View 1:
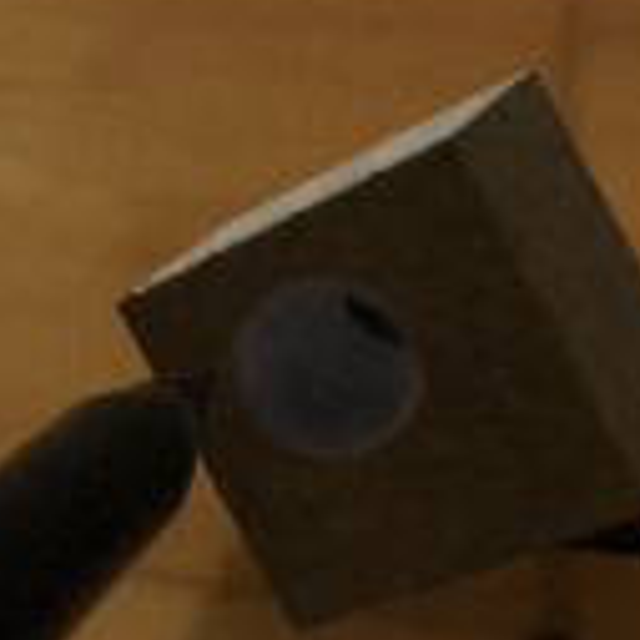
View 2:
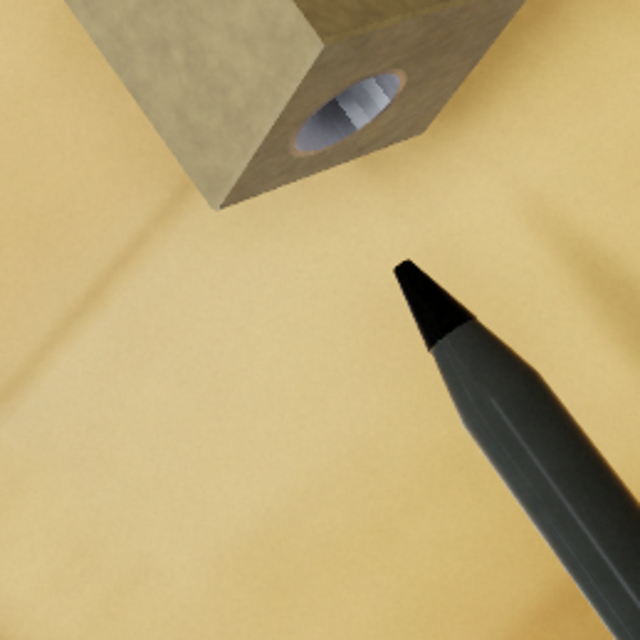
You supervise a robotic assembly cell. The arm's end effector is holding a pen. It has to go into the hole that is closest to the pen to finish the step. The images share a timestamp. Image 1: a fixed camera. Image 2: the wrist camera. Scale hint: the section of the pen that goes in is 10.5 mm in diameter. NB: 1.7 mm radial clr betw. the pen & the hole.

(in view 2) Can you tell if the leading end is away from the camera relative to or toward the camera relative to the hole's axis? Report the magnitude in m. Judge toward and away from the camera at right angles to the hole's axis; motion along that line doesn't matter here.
0.0027 m toward
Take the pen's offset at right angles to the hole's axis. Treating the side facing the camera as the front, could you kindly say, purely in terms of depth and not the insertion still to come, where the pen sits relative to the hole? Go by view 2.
In front of it
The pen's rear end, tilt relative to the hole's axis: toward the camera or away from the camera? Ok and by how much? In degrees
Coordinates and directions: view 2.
0°
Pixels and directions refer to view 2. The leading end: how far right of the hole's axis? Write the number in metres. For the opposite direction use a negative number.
-0.0050
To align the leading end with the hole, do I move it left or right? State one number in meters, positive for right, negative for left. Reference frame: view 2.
0.0050
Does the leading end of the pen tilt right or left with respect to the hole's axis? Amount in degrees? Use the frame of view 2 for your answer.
1° left
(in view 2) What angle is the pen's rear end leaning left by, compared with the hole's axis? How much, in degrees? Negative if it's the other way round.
-1
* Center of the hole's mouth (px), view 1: x=323, y=369
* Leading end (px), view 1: x=205, y=380
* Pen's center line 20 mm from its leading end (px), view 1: x=105, y=475
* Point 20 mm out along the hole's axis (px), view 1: x=246, y=448
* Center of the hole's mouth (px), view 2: x=348, y=113
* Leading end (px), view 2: x=400, y=264
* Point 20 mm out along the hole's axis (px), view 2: x=451, y=256
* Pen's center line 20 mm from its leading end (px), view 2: x=509, y=411
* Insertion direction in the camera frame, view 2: [-0.59, -0.81, 0.08]
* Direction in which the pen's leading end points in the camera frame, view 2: [-0.60, -0.80, 0.07]
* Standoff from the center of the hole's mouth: 0.0182 m
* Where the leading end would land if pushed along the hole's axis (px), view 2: x=305, y=132
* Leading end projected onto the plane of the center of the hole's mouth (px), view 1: x=279, y=315
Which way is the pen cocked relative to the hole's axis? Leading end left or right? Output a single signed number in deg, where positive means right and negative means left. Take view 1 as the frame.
-1
